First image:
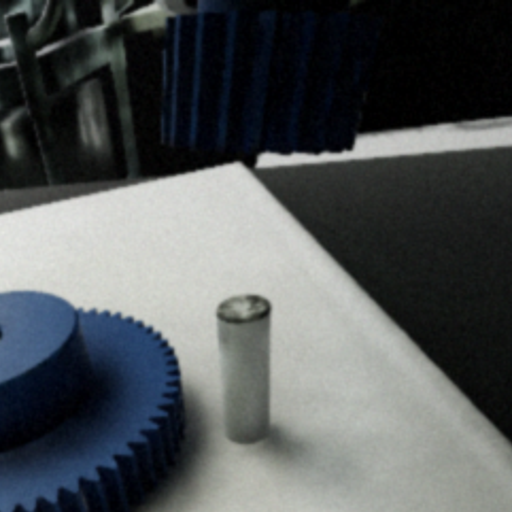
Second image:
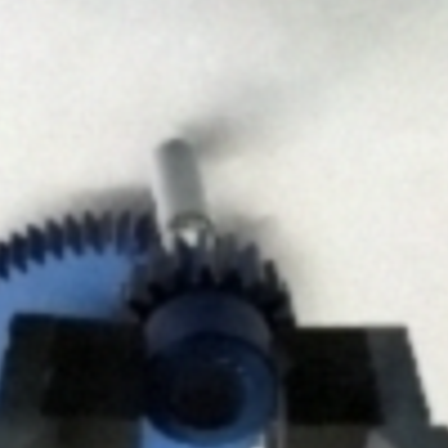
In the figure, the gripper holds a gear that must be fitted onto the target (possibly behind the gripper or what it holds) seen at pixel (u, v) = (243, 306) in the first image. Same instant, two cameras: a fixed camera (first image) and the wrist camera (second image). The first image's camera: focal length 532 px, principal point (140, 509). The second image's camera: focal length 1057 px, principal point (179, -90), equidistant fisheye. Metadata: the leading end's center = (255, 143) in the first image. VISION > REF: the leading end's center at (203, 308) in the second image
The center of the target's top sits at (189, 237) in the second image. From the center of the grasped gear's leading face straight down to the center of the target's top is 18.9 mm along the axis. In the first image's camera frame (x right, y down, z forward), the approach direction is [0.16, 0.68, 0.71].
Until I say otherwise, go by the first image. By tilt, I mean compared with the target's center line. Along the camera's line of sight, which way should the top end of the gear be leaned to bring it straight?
Toward the camera
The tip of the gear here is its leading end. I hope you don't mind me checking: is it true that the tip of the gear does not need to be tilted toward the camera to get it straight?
Yes
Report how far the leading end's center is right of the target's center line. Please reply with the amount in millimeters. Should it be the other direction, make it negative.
2
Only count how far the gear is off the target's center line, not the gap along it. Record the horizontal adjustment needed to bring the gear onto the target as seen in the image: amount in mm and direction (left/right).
2 mm left
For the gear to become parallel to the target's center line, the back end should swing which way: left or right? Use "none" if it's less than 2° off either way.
left
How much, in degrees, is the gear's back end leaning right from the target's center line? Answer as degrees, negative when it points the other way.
9
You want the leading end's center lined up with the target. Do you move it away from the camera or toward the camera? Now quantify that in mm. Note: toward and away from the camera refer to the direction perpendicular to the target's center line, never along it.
toward, 1 mm
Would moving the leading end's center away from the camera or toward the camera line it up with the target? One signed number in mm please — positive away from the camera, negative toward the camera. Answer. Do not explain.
-1
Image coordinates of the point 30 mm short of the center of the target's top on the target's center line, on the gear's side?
(235, 18)
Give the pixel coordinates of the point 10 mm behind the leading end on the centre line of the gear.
(270, 26)
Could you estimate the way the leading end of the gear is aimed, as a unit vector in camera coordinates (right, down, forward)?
[-0.01, 0.77, 0.64]
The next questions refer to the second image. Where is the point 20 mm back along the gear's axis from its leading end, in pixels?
(208, 390)
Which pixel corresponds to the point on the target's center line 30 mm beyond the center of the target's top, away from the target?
(217, 378)
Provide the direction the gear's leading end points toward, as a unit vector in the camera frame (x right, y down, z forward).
[-0.01, -0.10, 1.00]
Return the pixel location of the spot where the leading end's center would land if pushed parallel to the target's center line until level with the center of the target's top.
(186, 225)
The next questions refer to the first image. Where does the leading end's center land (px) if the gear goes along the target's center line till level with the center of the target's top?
(256, 302)
